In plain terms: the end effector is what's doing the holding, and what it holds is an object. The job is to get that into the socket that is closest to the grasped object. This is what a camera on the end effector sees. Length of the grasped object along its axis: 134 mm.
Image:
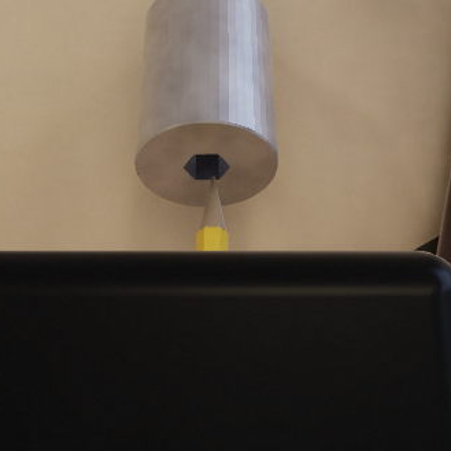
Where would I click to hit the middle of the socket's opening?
(206, 167)
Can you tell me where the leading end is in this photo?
(213, 176)
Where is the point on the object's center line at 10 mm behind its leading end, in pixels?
(212, 211)
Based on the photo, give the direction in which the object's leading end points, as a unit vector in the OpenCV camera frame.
[-0.01, -0.77, 0.64]
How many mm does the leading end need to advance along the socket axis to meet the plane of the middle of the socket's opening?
3.4 mm
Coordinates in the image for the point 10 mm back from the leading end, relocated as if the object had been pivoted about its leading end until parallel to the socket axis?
(213, 209)
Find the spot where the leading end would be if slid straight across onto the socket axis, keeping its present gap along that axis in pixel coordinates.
(206, 177)
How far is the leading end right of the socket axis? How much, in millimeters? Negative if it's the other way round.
1.7
